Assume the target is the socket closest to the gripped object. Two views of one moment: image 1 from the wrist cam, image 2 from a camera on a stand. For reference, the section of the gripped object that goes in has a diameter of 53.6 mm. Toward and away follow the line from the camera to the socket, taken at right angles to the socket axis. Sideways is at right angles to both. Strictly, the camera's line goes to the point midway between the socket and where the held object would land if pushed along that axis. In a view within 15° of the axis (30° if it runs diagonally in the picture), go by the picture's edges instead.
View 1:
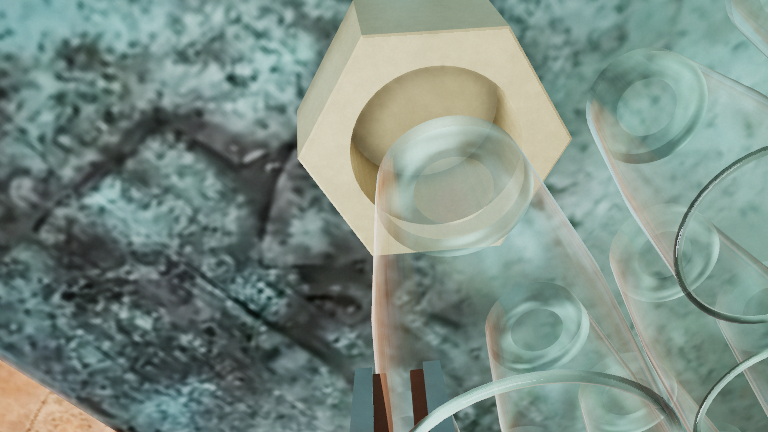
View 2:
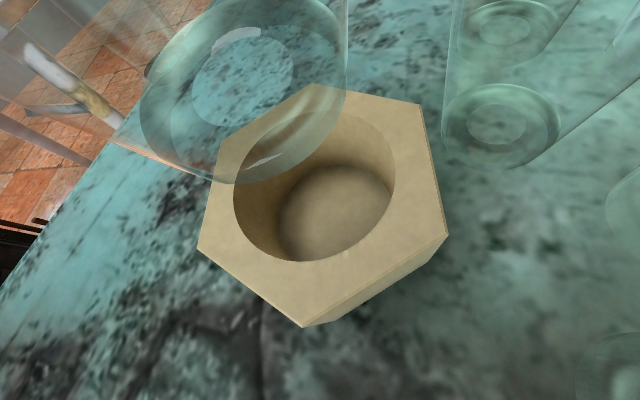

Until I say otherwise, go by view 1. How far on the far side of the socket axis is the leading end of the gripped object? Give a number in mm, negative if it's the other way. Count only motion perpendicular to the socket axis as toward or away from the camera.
-4.8
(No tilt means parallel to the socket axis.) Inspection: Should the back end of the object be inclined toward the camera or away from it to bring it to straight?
The back end should be inclined 7° toward the camera.
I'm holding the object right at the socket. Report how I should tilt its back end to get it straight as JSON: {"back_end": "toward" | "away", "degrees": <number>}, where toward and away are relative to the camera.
{"back_end": "toward", "degrees": 7}
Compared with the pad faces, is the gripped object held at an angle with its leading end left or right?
left
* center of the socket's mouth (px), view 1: (436, 149)
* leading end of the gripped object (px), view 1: (450, 180)
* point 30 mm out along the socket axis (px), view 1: (451, 189)
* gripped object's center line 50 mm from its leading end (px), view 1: (483, 290)
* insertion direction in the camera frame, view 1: [-0.10, -0.49, 0.87]
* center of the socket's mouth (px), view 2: (307, 176)
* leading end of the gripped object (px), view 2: (252, 97)
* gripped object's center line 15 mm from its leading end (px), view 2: (213, 38)
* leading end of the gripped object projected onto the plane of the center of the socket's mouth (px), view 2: (299, 168)
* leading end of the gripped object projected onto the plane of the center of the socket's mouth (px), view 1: (434, 136)
